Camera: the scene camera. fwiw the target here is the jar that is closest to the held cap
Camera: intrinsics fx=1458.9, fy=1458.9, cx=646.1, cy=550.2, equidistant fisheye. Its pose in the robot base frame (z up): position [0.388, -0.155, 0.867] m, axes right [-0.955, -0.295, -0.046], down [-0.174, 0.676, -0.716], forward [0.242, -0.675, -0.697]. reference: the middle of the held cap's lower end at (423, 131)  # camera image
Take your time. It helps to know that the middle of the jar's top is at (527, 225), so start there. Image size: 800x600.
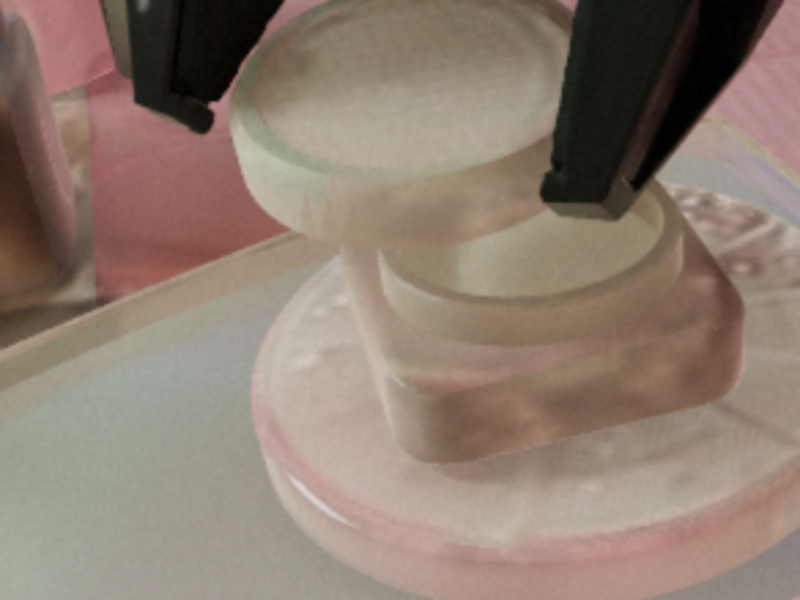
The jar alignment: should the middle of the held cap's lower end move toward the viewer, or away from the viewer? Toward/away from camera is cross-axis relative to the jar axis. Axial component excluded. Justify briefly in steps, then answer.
Bottom at (423, 131), jar at (527, 225)
Gap along the axis ≈ 8.7 mm
Pushed straight on, it lands at (436, 218)
Its miss has a component of 18.5 px away from the viewer
Scale that way ≈ 5.88 px/mm
Offset = 18.5 / 5.88 = 3.1 mm
Answer: Toward
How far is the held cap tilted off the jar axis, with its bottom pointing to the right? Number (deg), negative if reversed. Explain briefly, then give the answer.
Bottom at (423, 131)
10 mm back along its center line: (409, 33)
If it were straight, that would be at (408, 23)
The difference has a component of 0.6 px to the right
At about 12.56 px/mm, that's 0.6 / 12.56 = 0.0 mm
Its tail end leans asin(0.0 / 10) = 0° that way
Answer: 0
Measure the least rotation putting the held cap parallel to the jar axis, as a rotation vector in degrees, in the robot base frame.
[9, 5, 0]
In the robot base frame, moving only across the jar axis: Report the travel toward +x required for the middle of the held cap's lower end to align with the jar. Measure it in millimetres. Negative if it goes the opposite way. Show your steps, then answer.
Move to the right ≈ 7.7 mm, along [-0.90, -0.44, 0.00]
Move away from the viewer ≈ -3.1 mm, along [0.44, -0.90, 0.00]
x: 7.7 × -0.9 + -3.1 × 0.44 = -8.3 mm
Answer: -8.3
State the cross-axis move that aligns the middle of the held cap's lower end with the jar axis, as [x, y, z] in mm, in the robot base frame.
[-8.3, -0.6, 0.0]
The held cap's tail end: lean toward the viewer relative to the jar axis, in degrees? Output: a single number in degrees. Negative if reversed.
10
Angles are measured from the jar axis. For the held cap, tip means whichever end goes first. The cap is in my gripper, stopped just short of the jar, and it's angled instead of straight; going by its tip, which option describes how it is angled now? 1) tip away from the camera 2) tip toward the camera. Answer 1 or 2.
1
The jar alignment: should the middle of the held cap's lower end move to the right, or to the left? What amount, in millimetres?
Right, 7.7 mm
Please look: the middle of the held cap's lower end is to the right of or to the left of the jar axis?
Left
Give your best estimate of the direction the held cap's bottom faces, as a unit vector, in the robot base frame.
[0.08, -0.16, -0.98]
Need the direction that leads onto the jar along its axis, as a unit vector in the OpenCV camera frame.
[0.05, 0.72, 0.70]
